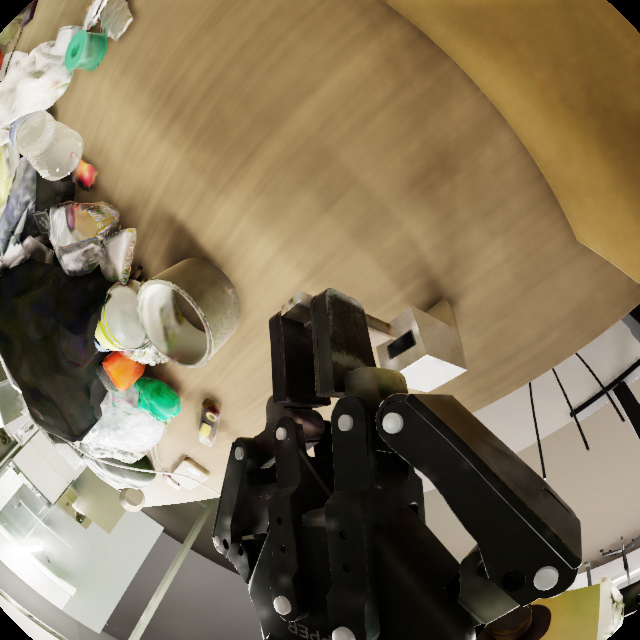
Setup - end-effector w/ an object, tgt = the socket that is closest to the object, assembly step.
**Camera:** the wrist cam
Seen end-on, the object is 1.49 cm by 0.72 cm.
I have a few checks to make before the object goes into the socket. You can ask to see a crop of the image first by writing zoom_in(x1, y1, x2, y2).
zoom_in(220, 200, 410, 390)
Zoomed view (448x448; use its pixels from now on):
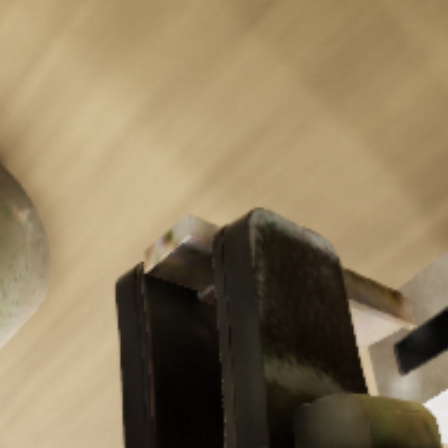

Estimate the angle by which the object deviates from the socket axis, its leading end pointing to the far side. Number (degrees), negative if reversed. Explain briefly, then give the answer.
If it were straight, the object would be seen about 47° from end-on
It's seen about 40° from end-on
Its rear end leans 47 - 40 = 7° to the near side, so its leading end points to the far side
Answer: 7

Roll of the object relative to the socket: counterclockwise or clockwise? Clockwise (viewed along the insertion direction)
Clockwise

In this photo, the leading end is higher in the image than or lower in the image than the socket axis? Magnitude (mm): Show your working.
Leading end at (383, 326), socket at (426, 342)
Gap along the axis ≈ 13.4 mm
Pushed straight in, it lands at (426, 342)
Its miss has a component of 0.6 px toward the top of the picture
Scale that way ≈ 4.72 px/mm
Offset = 0.6 / 4.72 = 0.1 mm
Answer: Higher, 0.1 mm

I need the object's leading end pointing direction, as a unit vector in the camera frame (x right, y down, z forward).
[0.75, 0.27, 0.60]
